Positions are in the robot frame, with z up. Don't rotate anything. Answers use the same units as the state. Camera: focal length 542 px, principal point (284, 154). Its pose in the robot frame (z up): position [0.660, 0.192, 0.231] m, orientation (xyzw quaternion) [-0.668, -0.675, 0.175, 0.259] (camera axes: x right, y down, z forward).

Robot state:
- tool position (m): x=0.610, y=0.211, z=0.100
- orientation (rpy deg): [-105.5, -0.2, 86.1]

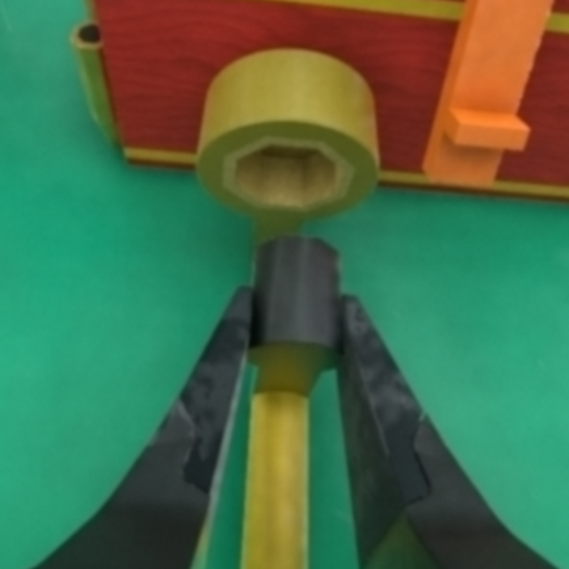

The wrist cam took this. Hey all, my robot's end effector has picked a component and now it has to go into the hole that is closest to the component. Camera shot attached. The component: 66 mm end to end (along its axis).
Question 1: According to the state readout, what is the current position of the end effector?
x=0.610, y=0.211, z=0.100

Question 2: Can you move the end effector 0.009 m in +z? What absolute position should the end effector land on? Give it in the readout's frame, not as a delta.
x=0.610, y=0.211, z=0.109
